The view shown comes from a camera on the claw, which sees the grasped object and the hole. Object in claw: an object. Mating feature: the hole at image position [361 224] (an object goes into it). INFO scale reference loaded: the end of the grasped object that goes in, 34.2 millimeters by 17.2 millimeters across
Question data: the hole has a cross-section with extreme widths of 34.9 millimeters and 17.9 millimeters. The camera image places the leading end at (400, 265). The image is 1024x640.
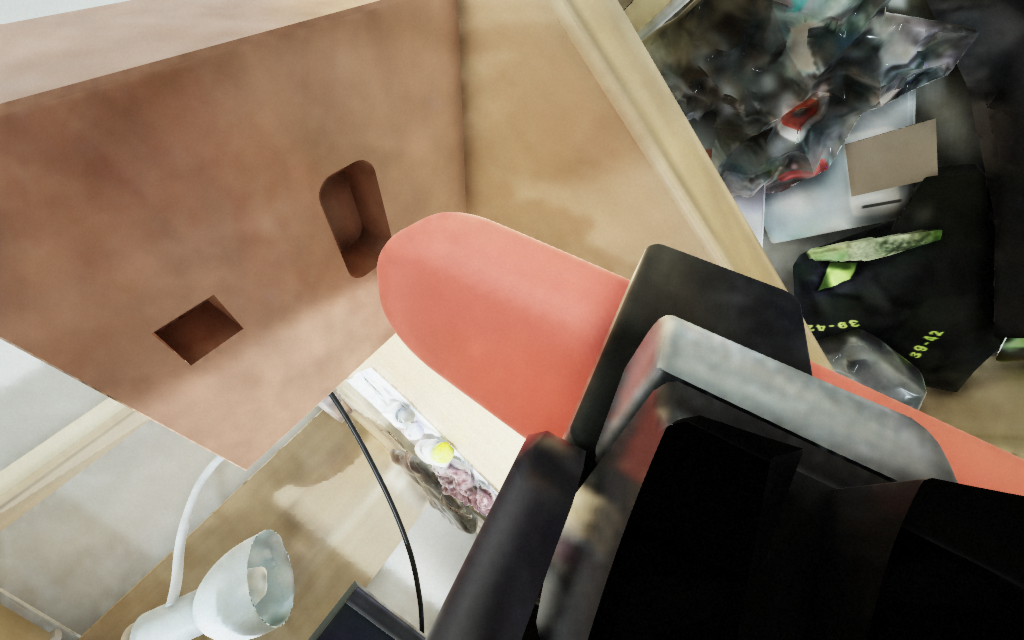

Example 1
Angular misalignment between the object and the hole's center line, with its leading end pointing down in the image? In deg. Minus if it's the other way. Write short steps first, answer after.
Leading end at (400, 265)
30 mm back along its center line: (515, 334)
If it were straight, that would be at (515, 334)
The difference has a component of 0.1 px up in the image
At about 5.15 px/mm, that's 0.1 / 5.15 = 0.0 mm
Its back end leans asin(0.0 / 30) = 0° that way
Final answer: 0

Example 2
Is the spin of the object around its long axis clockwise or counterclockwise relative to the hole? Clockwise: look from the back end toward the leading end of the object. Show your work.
Across its leading end, its midline runs from (374, 281) to (424, 251)
Matched to the hole, that would run from (375, 286) to (423, 247)
So it's rolled about 11° clockwise
Final answer: Clockwise

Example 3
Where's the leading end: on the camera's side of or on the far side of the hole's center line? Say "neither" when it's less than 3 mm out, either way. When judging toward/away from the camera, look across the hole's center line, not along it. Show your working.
Leading end at (400, 265), hole at (361, 224)
Gap along the axis ≈ 30.0 mm
Pushed straight in, it lands at (307, 210)
Its miss has a component of 52.7 px towards the camera
Scale that way ≈ 3.08 px/mm
Offset = 52.7 / 3.08 = 17.1 mm
Final answer: Camera's side

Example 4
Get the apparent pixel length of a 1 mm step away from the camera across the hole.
2.6

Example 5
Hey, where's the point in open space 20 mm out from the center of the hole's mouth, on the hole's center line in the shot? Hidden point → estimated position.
(414, 255)

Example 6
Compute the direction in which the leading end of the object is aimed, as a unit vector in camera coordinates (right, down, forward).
[-0.83, -0.48, 0.28]
